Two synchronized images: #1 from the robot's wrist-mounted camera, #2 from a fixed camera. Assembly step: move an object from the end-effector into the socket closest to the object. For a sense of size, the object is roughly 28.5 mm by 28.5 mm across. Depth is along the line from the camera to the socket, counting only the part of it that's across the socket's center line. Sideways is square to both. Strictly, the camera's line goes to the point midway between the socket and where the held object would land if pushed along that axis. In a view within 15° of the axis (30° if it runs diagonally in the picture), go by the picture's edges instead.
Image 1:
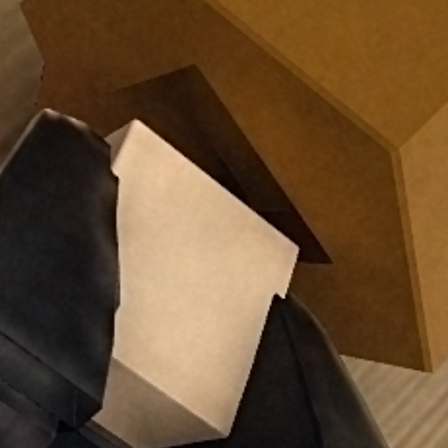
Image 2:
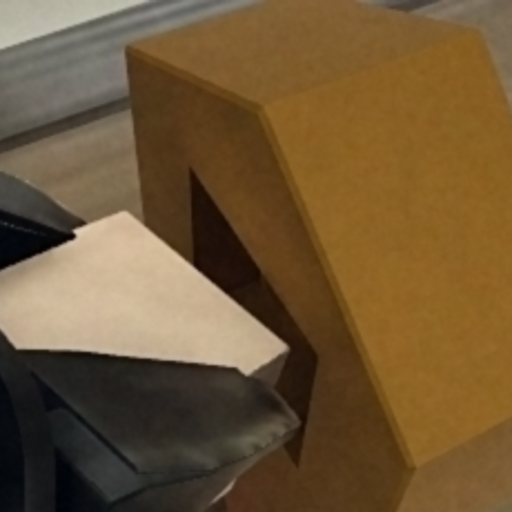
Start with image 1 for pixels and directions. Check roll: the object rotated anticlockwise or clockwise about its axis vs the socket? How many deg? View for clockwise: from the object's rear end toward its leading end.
Anticlockwise, 3°
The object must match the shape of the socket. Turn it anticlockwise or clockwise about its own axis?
Clockwise
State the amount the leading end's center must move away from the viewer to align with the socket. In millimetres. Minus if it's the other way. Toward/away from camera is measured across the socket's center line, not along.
-0.1
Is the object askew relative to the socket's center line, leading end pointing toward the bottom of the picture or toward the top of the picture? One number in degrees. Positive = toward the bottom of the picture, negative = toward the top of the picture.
-21
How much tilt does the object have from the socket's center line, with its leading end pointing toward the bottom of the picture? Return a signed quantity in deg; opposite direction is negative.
-21
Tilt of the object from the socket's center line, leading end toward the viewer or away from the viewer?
Away
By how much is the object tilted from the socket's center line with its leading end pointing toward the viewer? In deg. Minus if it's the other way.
-15
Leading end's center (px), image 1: (155, 216)
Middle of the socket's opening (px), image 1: (204, 173)
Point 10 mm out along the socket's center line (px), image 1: (154, 217)
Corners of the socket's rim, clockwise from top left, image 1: (95, 97), (195, 63), (334, 264), (210, 257)
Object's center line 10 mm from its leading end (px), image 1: (130, 274)
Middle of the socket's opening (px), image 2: (247, 327)
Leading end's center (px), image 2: (182, 356)
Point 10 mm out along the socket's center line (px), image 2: (181, 357)
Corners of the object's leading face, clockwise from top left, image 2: (125, 208), (292, 347), (232, 489), (92, 363)
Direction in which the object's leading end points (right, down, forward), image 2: [0.58, -0.45, 0.69]
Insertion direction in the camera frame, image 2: [0.84, -0.42, 0.33]
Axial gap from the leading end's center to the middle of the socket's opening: 9.8 mm
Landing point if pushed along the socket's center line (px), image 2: (247, 327)
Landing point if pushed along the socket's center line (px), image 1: (203, 172)
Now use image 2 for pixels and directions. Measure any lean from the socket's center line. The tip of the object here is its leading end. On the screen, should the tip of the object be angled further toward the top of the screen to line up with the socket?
No
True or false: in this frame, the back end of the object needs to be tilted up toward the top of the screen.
True
